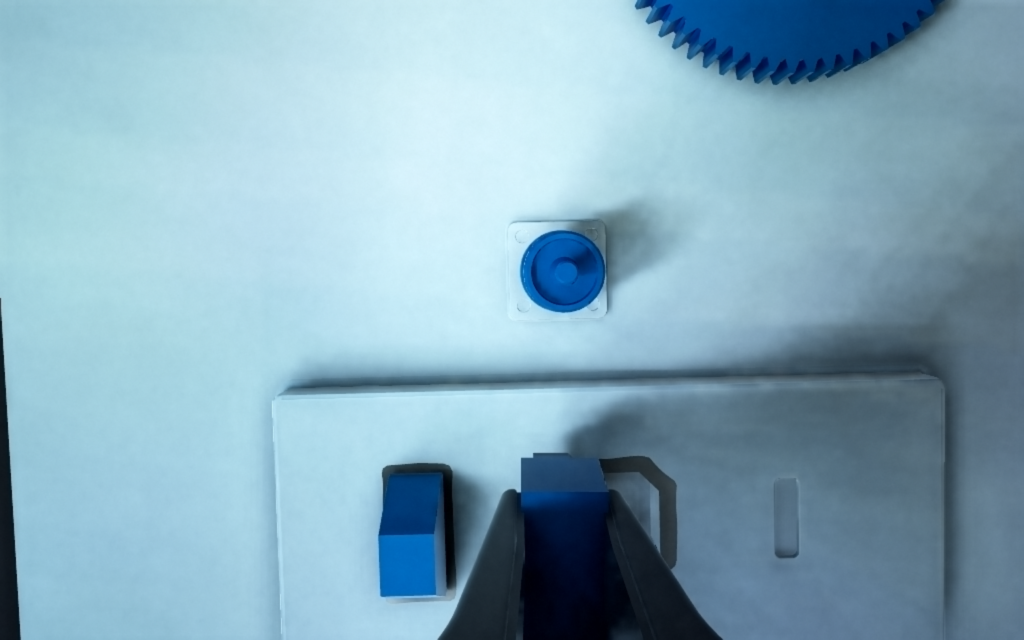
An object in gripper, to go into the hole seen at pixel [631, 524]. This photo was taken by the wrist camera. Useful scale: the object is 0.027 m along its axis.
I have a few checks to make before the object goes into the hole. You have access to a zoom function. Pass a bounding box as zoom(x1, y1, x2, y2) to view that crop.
zoom(320, 250, 710, 640)
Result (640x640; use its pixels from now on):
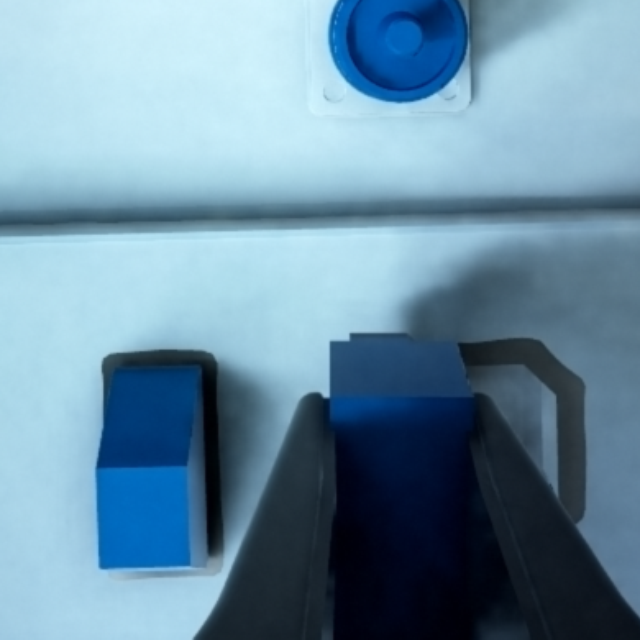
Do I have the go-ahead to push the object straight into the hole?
Not yet. Tilt the object's rear end 4° to the near side, pivoting on its leading end. Move the object 10.8 mm right and 10.3 mm to the far side. Then push it straight in.
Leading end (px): x=388, y=413
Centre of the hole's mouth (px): x=511, y=450
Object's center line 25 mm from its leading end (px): x=399, y=512
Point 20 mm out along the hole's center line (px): x=540, y=512
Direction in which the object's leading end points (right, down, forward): [0.01, -0.13, 0.99]
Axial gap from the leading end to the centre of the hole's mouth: 8.5 mm
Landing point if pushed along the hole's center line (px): x=384, y=392
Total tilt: 4°
